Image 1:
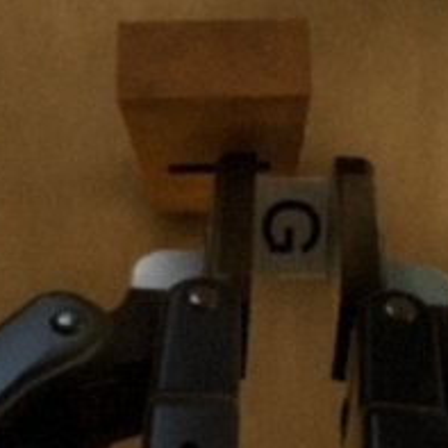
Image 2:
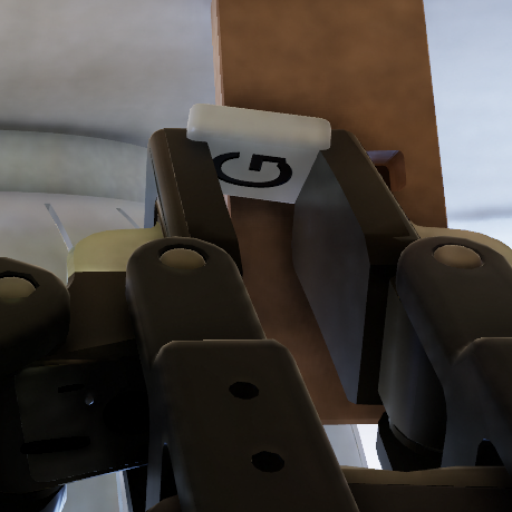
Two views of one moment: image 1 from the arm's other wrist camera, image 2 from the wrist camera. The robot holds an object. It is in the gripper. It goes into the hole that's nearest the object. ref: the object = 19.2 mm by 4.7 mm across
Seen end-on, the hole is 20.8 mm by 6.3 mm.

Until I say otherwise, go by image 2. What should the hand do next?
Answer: Tilt the object's back end 3.1° left and 15.0° toward the bottom of the picture, pivoting on its leading end. Twist it 9.1° counterclockwise, as seen from its back end. Shift the object 14.0 mm right and 2.3 mm toward the top of the picture. Then guide it straight in.
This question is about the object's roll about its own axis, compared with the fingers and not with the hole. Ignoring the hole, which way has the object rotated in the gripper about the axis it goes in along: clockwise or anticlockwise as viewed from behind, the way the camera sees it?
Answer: clockwise
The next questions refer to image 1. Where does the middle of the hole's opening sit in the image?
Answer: [219, 168]
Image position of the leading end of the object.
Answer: [290, 177]
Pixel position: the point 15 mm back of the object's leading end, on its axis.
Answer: [288, 254]
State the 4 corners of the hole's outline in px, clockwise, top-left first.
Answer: [165, 164], [271, 161], [270, 171], [167, 174]
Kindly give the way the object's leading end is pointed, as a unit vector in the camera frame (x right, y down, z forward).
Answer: [0.03, -0.99, 0.10]
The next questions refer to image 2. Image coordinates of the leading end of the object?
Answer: [243, 185]
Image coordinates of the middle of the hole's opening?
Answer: [335, 172]
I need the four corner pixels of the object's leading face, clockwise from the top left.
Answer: [181, 162], [309, 179], [308, 208], [177, 191]
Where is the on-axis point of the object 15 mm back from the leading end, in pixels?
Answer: [256, 138]
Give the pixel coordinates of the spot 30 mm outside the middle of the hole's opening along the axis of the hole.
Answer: [371, 126]
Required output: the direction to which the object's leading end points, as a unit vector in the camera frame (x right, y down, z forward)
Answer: [0.01, 0.52, 0.85]
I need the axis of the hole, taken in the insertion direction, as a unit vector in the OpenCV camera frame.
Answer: [0.07, 0.28, 0.96]
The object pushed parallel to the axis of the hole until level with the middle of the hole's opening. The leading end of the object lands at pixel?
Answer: [242, 189]
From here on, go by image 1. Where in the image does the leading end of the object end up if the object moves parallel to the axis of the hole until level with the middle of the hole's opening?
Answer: [289, 163]
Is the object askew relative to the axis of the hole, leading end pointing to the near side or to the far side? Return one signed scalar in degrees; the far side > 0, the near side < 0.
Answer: -14.9
